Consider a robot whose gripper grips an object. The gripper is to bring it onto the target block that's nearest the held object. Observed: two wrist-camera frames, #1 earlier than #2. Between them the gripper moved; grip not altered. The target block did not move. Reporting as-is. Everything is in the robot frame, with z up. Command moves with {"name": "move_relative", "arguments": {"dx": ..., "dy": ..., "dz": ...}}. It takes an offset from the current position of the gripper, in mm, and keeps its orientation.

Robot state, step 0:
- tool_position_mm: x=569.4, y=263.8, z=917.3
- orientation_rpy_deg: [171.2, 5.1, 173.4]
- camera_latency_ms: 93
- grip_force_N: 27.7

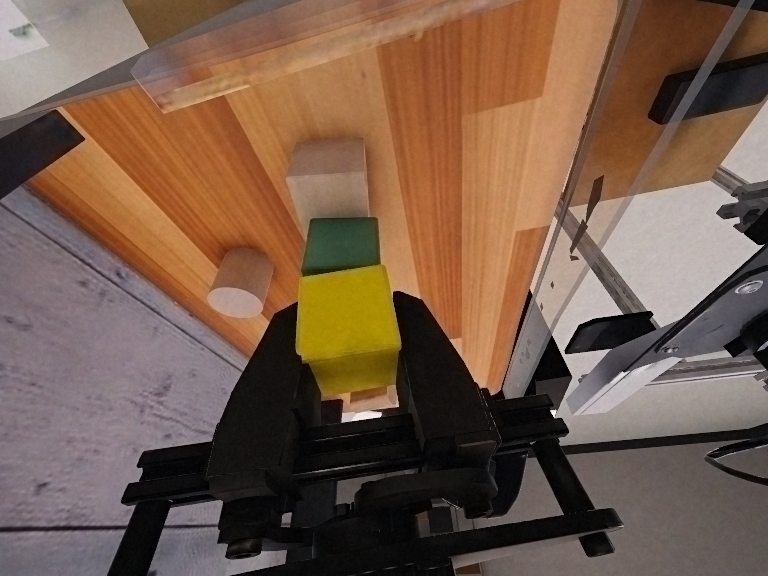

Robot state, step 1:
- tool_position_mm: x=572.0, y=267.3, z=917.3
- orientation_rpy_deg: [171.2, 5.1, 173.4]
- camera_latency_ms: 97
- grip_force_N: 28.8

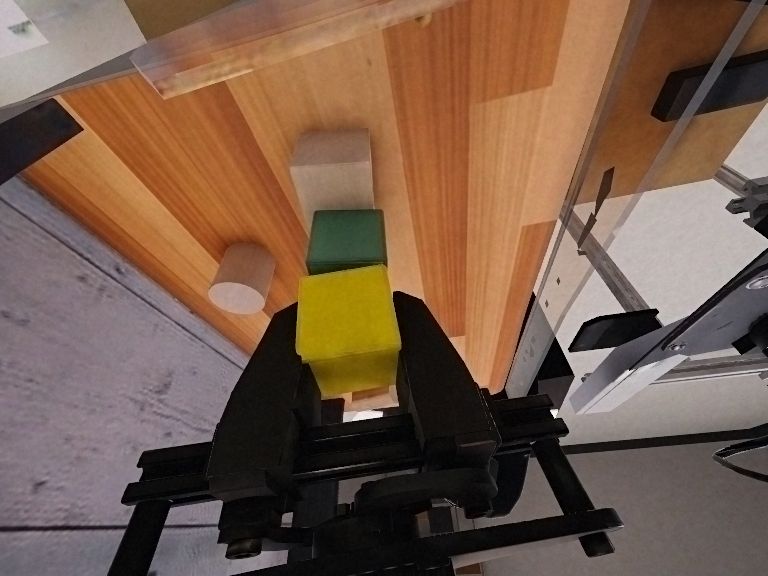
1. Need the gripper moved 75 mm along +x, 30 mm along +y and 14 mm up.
{"name": "move_relative", "arguments": {"dx": 75.0, "dy": 30.0, "dz": 14.0}}
